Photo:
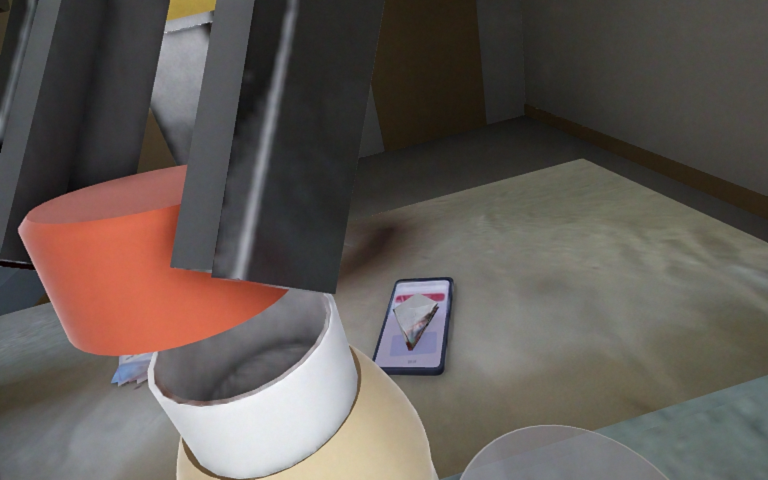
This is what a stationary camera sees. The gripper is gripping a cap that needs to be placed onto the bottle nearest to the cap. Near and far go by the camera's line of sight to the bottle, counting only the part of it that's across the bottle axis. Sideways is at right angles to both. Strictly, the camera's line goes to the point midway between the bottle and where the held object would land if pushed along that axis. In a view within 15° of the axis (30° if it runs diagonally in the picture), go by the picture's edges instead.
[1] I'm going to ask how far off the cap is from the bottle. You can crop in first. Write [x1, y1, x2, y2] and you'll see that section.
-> [0, 50, 430, 480]
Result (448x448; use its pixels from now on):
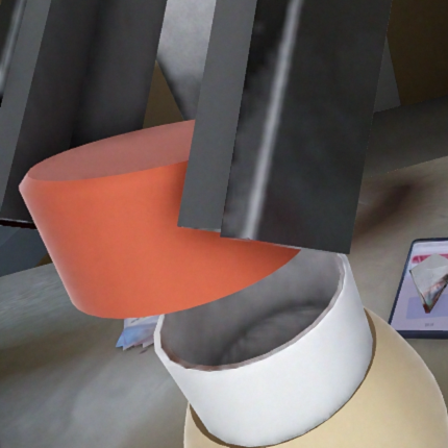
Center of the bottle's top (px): (255, 293)
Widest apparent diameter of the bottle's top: 213 px
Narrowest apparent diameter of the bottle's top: 113 px
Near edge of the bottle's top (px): (287, 351)
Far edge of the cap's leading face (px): (186, 216)
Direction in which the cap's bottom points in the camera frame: [0.13, 0.92, 0.37]
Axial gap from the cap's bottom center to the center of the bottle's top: 9.9 mm
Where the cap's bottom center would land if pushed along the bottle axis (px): (222, 290)
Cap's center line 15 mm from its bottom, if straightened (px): (163, 175)
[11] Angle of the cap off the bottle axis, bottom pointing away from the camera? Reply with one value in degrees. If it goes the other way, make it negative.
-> -4
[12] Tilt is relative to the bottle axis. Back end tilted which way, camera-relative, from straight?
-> Away from the camera.
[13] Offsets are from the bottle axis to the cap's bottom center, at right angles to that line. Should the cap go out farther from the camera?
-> No
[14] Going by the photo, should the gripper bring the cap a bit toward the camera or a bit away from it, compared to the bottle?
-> A bit toward the camera, 6.0 mm.
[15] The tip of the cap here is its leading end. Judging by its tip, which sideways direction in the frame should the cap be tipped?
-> Right
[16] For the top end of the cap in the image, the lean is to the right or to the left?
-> right
